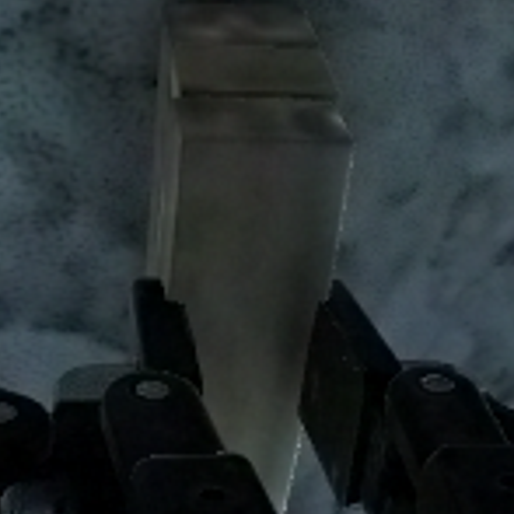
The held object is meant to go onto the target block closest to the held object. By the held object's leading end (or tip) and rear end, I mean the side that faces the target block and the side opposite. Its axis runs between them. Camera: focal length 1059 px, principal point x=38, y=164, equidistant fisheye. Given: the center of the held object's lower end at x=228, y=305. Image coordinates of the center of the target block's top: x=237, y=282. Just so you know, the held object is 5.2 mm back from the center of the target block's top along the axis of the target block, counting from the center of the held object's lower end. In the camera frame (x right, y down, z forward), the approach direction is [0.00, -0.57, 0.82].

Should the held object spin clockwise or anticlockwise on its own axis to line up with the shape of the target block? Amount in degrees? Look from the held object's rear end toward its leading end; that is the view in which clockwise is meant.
1° anticlockwise
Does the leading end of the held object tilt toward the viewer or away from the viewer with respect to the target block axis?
away
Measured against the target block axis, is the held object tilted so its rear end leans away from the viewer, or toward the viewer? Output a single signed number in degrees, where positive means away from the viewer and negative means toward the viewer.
-8
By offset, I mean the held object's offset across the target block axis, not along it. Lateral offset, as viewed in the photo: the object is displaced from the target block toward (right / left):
Left
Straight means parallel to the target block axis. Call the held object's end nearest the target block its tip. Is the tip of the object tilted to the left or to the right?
The tip is tilted to the left.
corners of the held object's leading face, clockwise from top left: x=170, y=94, x=332, y=98, x=270, y=469, x=138, y=471
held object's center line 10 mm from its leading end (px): x=237, y=340
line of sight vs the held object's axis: 36°
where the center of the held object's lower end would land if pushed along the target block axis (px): x=224, y=285
